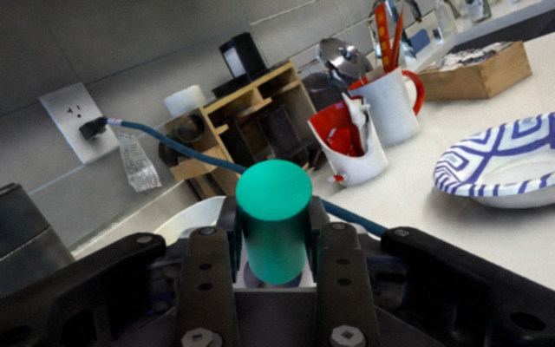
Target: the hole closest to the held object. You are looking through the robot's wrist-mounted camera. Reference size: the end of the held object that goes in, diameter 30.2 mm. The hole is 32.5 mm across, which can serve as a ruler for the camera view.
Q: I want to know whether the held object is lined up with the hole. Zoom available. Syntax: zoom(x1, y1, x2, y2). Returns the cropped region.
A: zoom(190, 150, 370, 330)
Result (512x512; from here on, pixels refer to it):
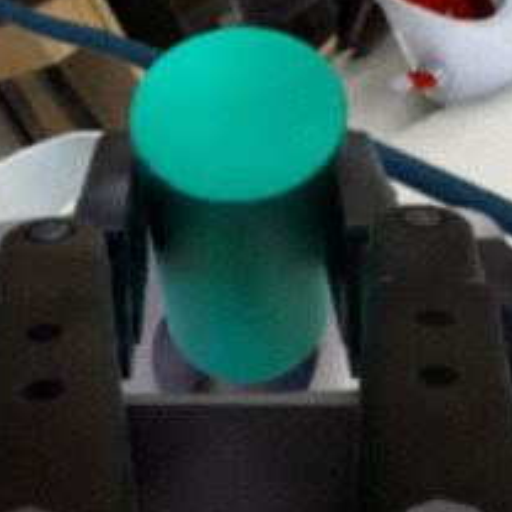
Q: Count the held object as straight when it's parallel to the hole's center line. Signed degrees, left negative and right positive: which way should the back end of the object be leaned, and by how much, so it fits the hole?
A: -6°
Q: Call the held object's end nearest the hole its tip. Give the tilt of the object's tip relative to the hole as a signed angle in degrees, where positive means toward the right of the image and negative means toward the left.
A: -6°
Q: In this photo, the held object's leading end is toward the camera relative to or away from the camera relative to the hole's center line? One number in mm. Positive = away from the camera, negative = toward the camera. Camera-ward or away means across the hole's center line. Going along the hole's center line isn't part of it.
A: 0.6
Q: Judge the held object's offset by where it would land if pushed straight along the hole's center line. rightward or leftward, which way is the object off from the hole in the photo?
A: rightward
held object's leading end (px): (248, 304)
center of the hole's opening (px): (234, 347)
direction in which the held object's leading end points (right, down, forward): [0.03, 0.62, 0.78]
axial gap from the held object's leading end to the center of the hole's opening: 14.2 mm
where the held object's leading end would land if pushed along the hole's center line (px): (258, 335)
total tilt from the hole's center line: 6 deg
